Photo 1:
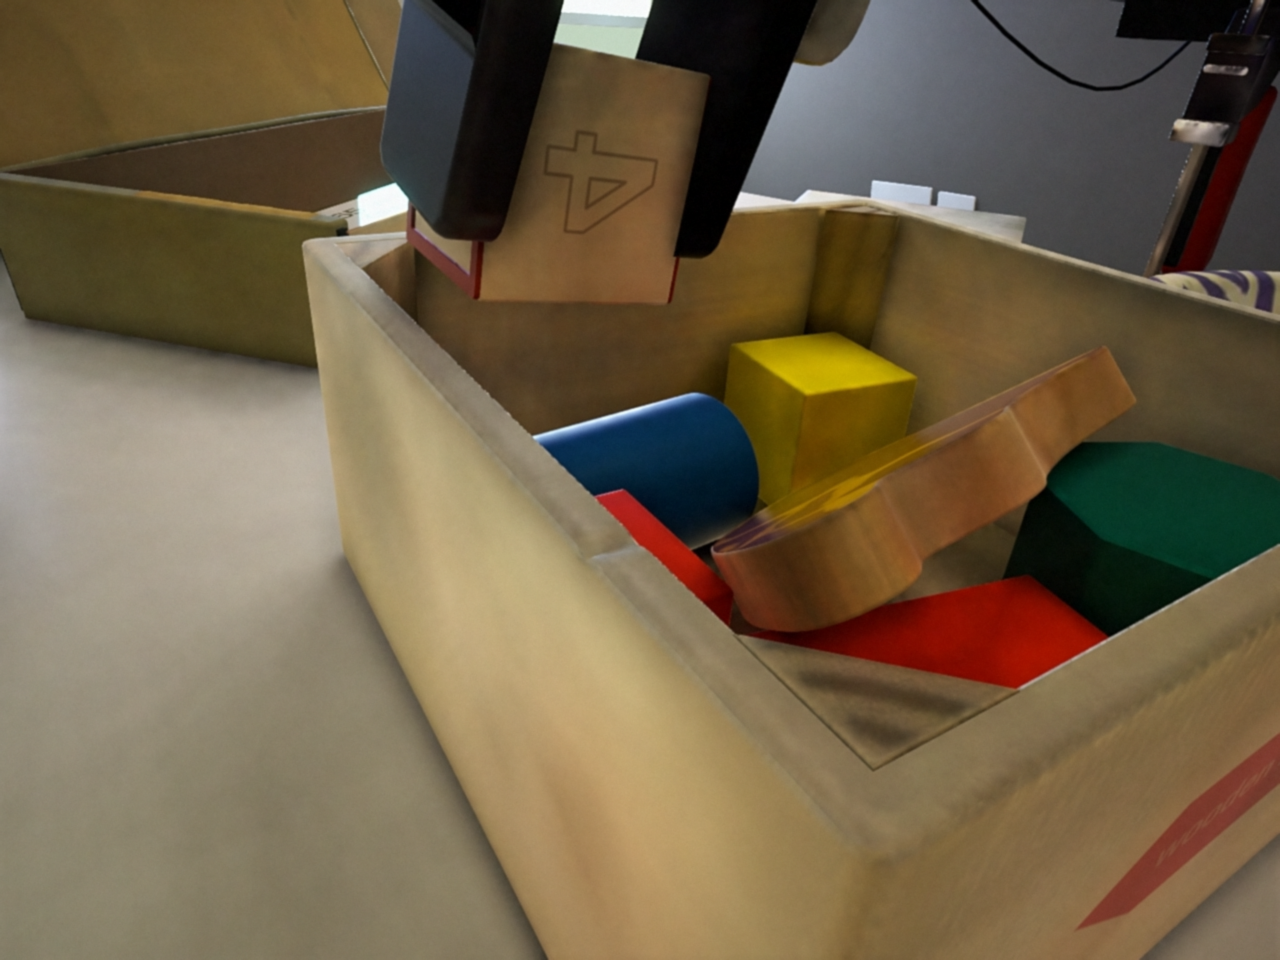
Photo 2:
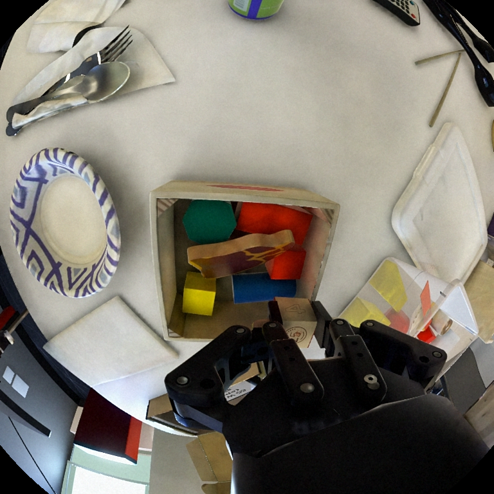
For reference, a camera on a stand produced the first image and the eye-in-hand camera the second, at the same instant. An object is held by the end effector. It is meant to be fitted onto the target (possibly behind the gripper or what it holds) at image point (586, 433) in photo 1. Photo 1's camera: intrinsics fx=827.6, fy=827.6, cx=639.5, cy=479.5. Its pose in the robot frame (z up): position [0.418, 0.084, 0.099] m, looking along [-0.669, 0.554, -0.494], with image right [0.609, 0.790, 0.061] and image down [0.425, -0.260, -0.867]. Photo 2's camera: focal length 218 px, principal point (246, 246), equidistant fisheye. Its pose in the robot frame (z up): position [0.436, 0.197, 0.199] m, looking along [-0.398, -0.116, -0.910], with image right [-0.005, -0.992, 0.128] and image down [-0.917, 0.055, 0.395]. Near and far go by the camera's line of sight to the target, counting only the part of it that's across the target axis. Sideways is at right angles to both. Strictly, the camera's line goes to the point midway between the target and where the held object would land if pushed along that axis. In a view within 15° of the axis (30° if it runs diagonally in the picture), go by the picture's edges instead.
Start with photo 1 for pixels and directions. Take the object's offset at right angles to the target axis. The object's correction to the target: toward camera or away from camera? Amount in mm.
Away from camera, 9.8 mm.
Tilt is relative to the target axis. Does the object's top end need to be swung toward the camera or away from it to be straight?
The top end needs to be swung toward the camera.
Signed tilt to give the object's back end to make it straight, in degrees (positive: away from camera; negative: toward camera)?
-2°
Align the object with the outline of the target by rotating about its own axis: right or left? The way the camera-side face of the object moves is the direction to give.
right
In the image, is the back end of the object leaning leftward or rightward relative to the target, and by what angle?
Rightward, 7°
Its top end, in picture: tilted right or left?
right
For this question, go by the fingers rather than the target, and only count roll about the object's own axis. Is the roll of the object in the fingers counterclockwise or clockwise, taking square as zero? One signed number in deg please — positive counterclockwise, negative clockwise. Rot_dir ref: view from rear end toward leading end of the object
-7
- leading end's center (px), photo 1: (535, 272)
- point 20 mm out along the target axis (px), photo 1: (590, 322)
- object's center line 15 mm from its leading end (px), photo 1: (549, 163)
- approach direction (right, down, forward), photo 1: [-0.06, 0.87, 0.49]
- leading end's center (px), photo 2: (288, 311)
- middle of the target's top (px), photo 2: (266, 295)
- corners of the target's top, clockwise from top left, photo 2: (233, 293), (297, 287), (295, 296), (234, 302)
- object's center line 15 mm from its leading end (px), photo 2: (290, 322)
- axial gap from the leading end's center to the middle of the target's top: 30.6 mm
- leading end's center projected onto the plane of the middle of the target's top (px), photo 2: (279, 290)
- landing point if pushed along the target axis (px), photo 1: (535, 459)
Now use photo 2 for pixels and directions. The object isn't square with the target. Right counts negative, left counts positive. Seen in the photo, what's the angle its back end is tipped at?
6°
